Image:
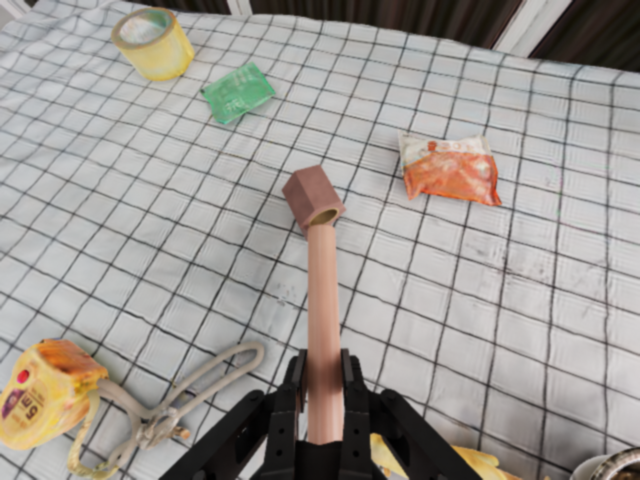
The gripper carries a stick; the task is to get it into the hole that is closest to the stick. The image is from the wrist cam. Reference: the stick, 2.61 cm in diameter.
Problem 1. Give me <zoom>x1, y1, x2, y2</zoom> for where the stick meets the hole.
<zoom>230, 210, 400, 380</zoom>
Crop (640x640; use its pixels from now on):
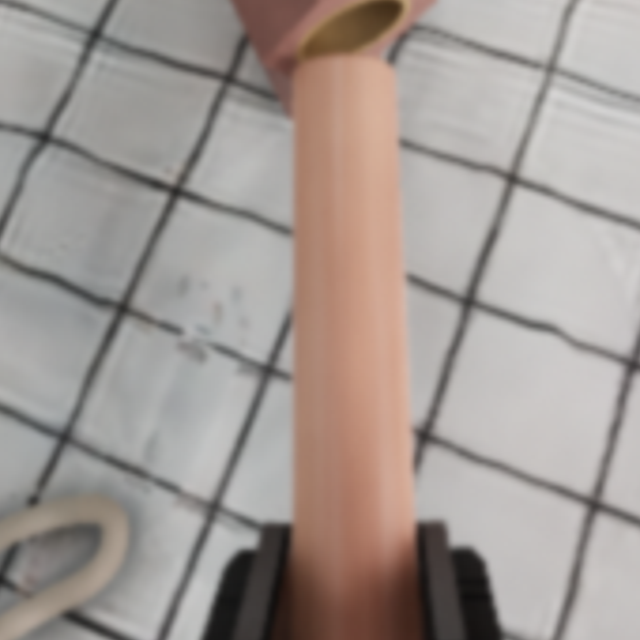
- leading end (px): x=343, y=71
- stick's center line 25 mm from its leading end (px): x=346, y=167
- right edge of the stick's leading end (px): x=394, y=66
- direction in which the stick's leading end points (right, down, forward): [-0.02, -0.95, 0.32]
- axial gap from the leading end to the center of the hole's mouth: 8.2 mm
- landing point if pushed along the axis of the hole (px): x=330, y=45
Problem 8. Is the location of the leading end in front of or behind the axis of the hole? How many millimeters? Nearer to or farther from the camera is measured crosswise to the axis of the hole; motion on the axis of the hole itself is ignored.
Unclear from this view: probably between 5.0 mm in front and 6.0 mm behind. A closer look or another angle would help.
